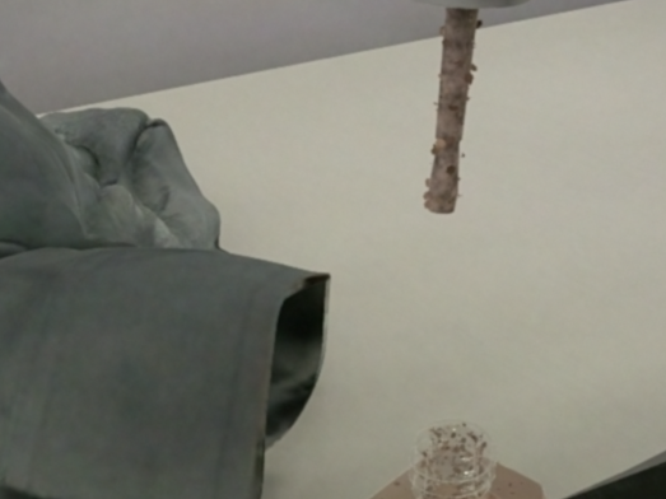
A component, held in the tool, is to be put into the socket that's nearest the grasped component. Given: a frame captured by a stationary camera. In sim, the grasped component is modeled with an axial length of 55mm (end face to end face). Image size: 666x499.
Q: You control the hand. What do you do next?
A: Swing the component's upper end 3 deg left and 3 deg toward the camera, pivoting on its lower end. Shift the component 3.7 mm right and 4.0 mm away from the camera. Then guide it straight in.
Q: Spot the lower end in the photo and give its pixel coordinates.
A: (438, 214)
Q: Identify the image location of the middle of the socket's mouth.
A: (454, 437)
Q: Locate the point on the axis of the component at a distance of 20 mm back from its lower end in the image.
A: (456, 43)
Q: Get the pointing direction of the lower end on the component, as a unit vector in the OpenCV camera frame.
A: [-0.02, 0.86, 0.51]
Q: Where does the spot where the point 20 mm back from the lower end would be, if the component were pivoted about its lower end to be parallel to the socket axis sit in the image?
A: (447, 44)
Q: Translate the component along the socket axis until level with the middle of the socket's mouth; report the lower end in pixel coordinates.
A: (425, 452)
